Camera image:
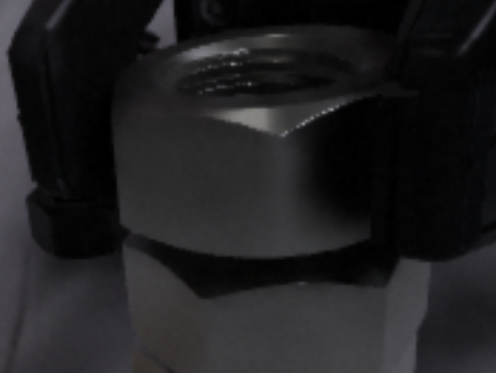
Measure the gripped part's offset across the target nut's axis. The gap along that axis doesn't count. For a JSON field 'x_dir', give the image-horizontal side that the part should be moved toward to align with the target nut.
right
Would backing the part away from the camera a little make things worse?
No
